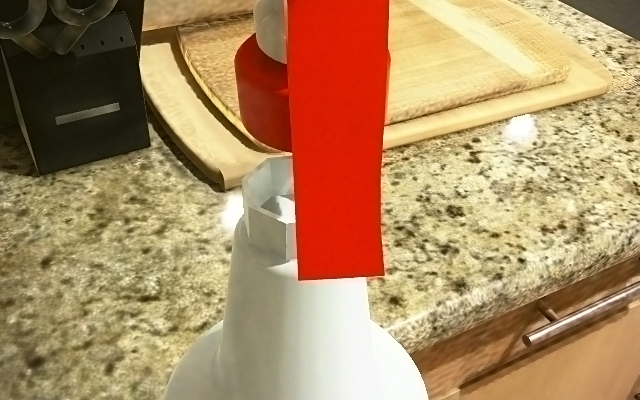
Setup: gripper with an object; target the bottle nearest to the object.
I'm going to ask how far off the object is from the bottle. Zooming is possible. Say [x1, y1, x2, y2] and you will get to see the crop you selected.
[70, 0, 440, 370]
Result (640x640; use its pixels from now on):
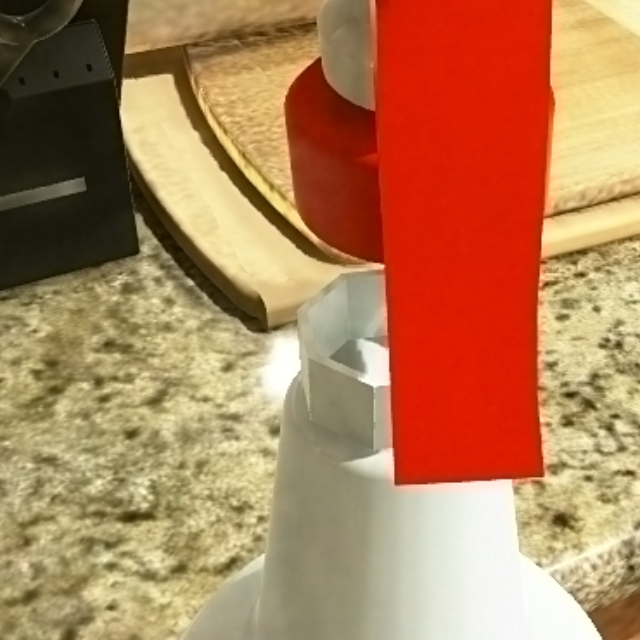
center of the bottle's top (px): [394, 322]
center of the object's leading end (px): [421, 187]
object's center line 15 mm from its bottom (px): [418, 84]
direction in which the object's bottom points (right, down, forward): [0.01, 0.73, 0.68]
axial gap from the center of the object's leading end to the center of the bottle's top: 1.97 cm
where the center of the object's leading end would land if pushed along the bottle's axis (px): [418, 308]
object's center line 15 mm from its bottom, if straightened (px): [424, 80]
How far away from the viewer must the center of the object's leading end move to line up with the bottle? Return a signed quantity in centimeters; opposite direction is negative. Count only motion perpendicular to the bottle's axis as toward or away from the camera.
-0.32
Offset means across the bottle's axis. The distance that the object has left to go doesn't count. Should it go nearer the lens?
Yes
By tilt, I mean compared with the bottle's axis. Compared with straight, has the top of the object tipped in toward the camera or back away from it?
It has tipped 4 degrees in toward the camera.
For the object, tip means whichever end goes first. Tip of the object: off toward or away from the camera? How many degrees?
Away, 4°
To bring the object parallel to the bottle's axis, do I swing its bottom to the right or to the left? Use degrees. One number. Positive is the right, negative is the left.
-2
